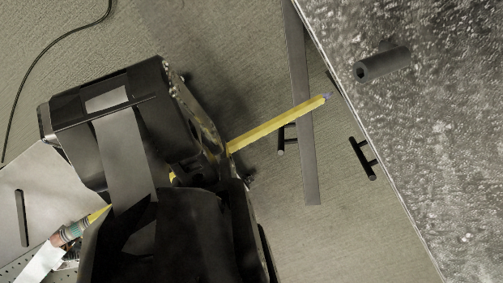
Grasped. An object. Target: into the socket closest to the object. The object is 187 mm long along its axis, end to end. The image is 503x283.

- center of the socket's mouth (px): (360, 72)
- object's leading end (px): (332, 92)
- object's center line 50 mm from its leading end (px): (273, 124)
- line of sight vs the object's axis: 54 deg
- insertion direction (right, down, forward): [0.91, -0.36, 0.18]
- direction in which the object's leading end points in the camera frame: [0.85, -0.45, 0.28]
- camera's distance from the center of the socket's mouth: 21.9 cm
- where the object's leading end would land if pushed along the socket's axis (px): (363, 80)

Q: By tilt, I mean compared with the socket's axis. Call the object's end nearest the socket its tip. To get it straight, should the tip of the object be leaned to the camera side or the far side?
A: Lean it 6° to the camera side.

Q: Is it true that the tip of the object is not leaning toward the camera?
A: Yes

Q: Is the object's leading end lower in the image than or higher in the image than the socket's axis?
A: lower

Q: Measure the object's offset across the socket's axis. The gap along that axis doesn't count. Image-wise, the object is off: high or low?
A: Low

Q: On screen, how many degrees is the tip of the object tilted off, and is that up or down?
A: 6°, up

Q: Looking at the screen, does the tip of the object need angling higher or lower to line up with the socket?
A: Lower
